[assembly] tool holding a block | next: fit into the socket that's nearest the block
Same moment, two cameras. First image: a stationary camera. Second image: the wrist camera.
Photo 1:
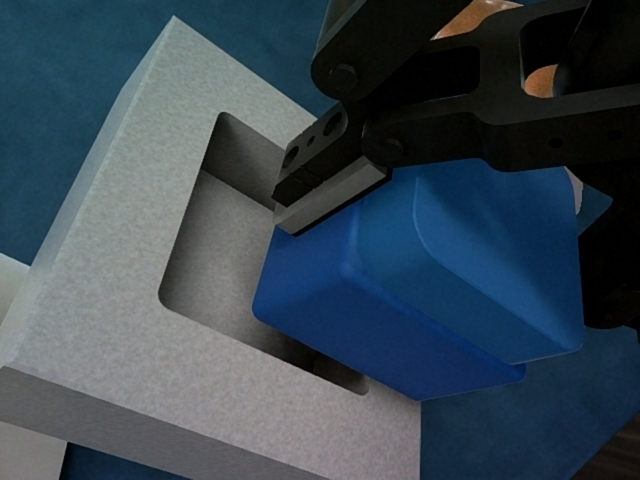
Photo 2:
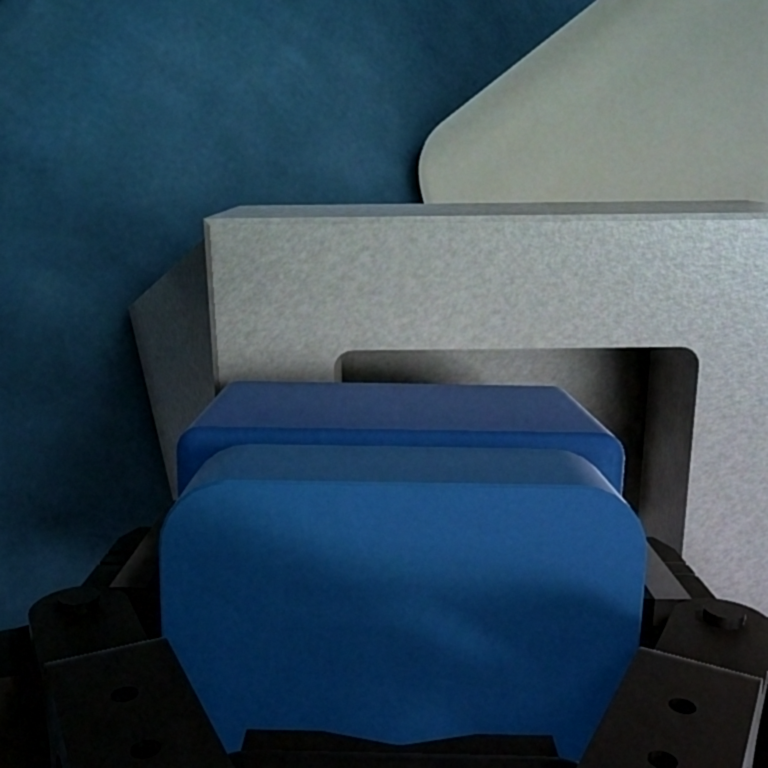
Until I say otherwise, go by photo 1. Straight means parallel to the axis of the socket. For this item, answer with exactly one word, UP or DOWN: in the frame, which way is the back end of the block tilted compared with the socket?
DOWN

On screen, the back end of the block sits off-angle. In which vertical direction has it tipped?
Down

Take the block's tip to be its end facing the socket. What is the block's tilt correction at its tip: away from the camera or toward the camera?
The tip needs 3.3° toward the camera.

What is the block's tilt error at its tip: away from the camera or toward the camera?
The tip is off by 3.3° away from the camera.

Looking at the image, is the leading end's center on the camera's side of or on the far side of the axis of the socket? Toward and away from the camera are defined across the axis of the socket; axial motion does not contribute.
far side

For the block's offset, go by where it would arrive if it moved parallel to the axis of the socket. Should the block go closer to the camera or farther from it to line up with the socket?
Closer

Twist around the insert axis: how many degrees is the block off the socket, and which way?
1.7°, clockwise

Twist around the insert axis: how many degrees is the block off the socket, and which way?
1.7°, clockwise
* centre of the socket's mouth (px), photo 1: [292, 249]
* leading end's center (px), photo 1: [360, 267]
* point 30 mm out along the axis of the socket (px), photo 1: [362, 204]
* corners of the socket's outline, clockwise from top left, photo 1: [220, 107], [382, 214], [368, 399], [154, 302]
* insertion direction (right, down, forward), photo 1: [-0.63, 0.39, 0.67]
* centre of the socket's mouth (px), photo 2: [511, 518]
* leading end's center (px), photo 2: [392, 548]
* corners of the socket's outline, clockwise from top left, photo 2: [333, 350], [700, 346], [671, 669], [341, 672]
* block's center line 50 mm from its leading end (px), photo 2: [399, 690]
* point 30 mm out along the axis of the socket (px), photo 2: [539, 595]
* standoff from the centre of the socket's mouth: 3 mm
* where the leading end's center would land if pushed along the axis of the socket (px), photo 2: [392, 540]
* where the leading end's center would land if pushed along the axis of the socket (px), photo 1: [352, 271]
